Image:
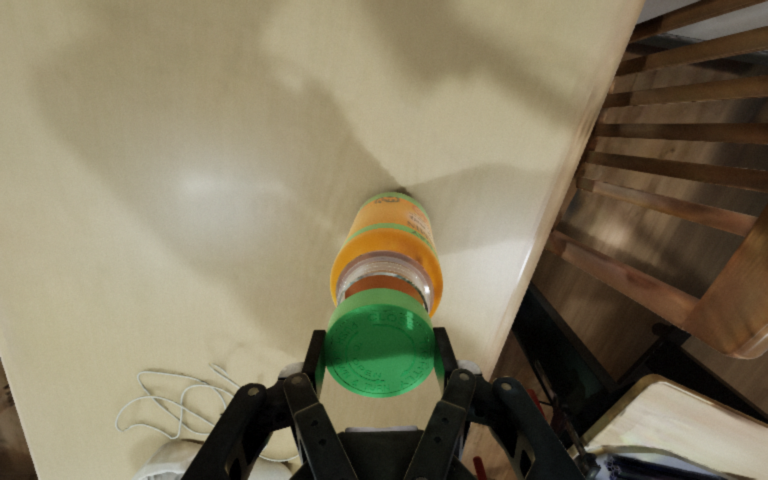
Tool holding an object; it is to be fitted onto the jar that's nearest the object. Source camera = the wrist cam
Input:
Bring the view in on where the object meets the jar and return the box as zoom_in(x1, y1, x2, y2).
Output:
zoom_in(260, 220, 440, 400)
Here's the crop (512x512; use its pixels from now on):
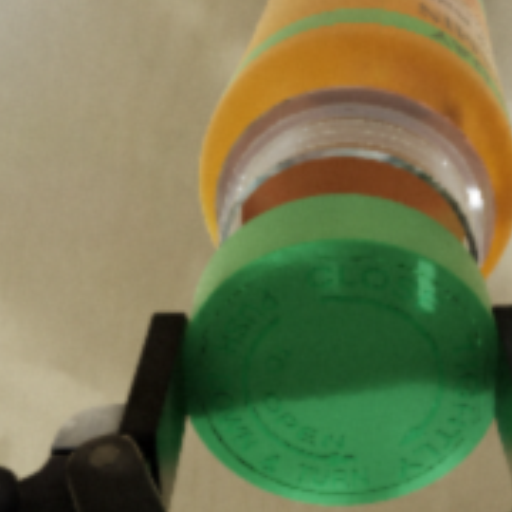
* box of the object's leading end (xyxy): [191, 194, 491, 446]
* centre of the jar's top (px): [347, 266]
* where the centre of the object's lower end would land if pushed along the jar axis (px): [344, 308]
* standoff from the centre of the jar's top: 7.2 mm
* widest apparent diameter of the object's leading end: 300 px
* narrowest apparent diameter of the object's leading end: 251 px

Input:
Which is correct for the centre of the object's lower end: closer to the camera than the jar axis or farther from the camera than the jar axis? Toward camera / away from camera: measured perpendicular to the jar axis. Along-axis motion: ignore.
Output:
farther
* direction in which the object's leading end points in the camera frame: [-0.02, -0.34, 0.94]
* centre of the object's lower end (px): [342, 327]

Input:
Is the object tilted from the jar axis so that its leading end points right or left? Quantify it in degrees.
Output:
4 deg left
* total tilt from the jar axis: 4 deg
